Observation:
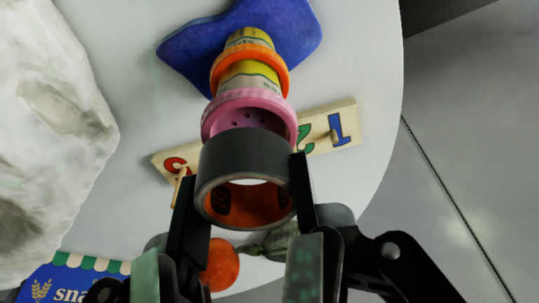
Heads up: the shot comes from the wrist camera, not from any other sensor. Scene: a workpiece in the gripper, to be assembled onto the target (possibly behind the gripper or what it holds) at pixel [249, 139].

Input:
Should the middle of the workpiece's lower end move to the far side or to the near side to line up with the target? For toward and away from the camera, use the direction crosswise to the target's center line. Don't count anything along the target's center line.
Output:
Near side

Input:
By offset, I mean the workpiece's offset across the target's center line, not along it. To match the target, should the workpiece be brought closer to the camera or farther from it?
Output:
Closer
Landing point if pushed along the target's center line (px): (248, 144)

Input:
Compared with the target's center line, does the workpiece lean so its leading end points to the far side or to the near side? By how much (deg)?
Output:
1° to the near side
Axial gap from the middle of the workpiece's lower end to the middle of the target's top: 12.0 mm
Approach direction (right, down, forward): [-0.04, -0.70, 0.71]
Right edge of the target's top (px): (297, 140)

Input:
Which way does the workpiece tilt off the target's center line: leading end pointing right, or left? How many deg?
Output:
1° left
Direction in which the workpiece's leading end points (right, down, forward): [-0.05, -0.72, 0.69]
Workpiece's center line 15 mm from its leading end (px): (248, 186)
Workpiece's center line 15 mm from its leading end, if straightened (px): (247, 185)
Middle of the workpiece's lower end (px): (248, 161)

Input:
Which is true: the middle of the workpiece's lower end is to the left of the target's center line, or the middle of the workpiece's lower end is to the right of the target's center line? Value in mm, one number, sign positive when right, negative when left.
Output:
-0.3
